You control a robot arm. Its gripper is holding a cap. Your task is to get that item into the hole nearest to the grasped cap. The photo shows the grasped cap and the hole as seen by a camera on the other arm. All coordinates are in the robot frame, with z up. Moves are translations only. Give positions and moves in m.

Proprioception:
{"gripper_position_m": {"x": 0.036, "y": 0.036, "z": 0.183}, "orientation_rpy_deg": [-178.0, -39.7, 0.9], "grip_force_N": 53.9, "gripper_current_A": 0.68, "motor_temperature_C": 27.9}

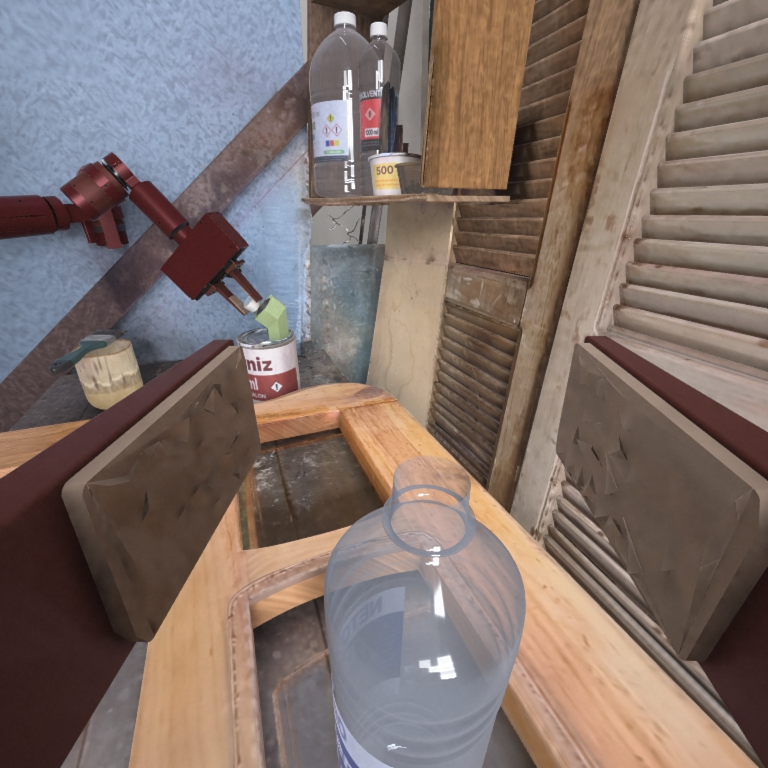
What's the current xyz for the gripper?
{"x": 0.036, "y": 0.036, "z": 0.183}
